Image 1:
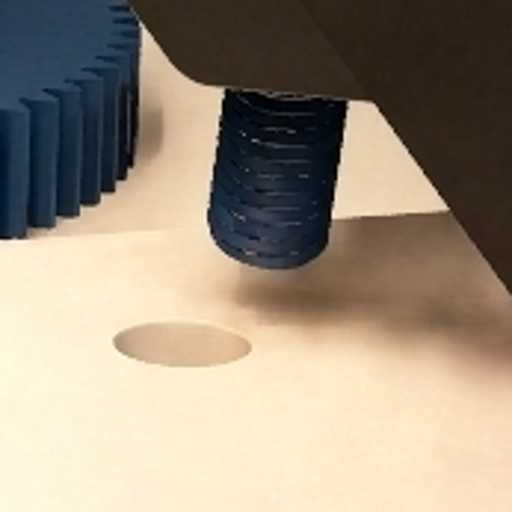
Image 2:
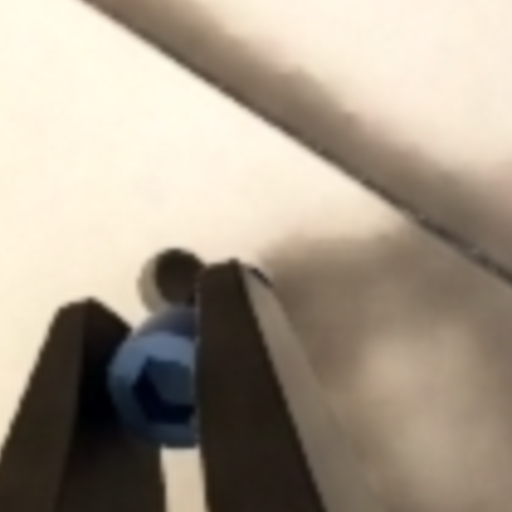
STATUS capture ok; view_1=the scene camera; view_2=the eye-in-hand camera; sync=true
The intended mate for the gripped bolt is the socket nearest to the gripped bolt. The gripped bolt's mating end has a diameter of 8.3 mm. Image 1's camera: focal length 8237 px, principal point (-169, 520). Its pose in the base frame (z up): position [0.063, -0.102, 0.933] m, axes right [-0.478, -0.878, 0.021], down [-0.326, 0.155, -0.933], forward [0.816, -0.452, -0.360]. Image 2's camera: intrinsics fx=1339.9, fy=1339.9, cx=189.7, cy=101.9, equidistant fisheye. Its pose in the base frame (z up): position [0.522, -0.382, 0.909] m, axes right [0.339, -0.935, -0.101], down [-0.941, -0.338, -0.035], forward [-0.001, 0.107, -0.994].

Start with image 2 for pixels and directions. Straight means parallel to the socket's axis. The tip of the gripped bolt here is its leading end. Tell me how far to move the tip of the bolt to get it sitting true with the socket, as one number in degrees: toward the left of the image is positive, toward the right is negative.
11°
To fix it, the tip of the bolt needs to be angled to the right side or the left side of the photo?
It needs to be angled to the left side.
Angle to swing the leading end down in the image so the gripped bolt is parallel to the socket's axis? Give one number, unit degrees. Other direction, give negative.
14
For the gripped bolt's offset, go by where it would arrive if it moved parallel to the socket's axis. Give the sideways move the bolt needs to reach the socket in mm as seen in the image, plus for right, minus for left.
-8.2 mm
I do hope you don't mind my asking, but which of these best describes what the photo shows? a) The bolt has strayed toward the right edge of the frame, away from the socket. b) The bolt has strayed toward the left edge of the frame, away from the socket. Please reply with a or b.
a
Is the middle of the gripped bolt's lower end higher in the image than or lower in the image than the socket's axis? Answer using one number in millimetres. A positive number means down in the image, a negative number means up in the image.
0.3
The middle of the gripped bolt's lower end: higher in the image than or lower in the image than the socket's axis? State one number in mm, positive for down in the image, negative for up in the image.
0.3
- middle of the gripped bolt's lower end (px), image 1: (266, 231)
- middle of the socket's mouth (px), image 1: (182, 342)
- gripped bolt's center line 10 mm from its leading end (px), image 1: (284, 110)
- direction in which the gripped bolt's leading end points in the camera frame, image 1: [-0.08, 0.78, 0.63]
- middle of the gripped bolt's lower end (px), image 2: (239, 294)
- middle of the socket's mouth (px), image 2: (175, 285)
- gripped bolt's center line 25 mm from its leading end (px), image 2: (177, 380)
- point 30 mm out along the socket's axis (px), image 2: (141, 316)
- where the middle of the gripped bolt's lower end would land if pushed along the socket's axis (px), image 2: (242, 288)
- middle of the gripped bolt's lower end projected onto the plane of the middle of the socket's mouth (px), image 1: (263, 313)
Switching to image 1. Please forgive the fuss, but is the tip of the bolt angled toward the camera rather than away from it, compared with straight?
No
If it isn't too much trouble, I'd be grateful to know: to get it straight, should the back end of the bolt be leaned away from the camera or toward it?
Away
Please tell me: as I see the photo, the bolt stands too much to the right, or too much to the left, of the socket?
Too much to the right
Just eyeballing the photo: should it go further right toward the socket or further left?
It should go further left.
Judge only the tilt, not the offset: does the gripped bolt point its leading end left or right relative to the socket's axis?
left
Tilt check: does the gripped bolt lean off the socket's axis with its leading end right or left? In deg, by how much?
left, 4°
